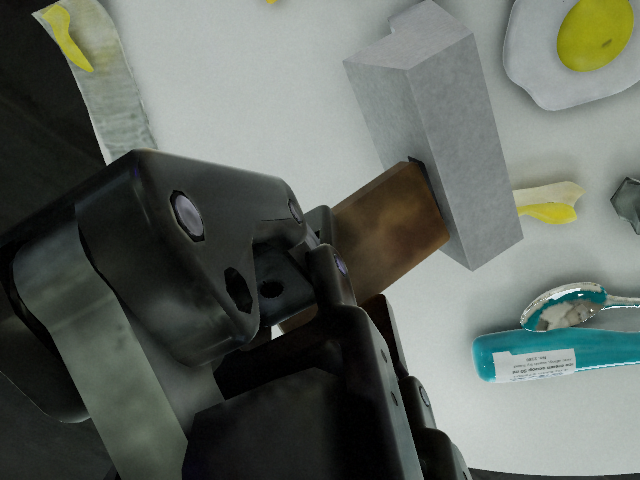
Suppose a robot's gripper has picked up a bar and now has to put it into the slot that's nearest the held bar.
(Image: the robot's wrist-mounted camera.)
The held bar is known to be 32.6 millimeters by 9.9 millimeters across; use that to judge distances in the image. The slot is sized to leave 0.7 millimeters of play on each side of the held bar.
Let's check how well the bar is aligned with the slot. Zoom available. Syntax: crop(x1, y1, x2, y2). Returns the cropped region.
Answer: crop(300, 100, 490, 290)
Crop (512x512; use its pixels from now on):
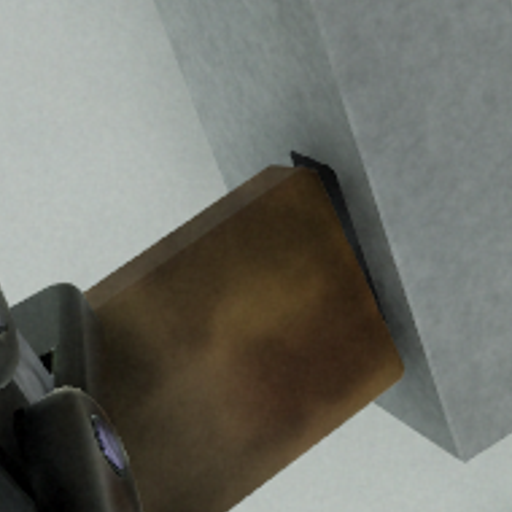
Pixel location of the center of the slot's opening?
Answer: (347, 266)
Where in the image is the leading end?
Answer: (343, 267)
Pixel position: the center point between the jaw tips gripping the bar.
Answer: (93, 459)
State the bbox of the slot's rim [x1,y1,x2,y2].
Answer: [287, 148, 405, 379]
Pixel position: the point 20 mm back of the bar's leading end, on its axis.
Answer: (227, 352)
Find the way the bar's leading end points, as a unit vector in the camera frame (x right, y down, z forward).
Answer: [0.79, -0.56, 0.24]
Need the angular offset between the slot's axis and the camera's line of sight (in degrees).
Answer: 69°
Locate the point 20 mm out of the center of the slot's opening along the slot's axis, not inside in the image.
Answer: (224, 342)
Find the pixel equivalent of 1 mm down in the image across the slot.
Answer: 7.5
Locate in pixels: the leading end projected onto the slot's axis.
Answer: (334, 274)
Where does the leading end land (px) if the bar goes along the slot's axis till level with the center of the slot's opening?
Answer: (358, 259)
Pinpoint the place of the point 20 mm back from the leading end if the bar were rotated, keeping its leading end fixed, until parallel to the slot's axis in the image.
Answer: (217, 346)
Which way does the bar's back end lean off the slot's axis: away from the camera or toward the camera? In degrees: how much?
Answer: toward, 6°
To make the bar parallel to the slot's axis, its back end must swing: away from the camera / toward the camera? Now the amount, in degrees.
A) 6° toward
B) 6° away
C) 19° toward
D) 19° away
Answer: B
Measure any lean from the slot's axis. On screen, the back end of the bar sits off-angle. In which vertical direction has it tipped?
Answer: Down
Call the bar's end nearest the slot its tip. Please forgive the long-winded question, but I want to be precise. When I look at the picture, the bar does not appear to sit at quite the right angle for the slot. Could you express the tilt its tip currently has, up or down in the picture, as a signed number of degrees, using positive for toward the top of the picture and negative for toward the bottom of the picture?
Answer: +4°
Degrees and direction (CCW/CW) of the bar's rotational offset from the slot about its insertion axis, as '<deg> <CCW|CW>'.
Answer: 9 CCW
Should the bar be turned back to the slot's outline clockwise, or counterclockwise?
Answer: clockwise
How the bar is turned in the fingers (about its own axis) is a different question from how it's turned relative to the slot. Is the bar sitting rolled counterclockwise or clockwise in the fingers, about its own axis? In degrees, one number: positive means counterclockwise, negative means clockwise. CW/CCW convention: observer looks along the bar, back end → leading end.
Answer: -1
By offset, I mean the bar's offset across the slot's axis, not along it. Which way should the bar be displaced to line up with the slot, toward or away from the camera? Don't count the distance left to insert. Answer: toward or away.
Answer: away
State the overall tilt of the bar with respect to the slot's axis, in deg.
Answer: 7°
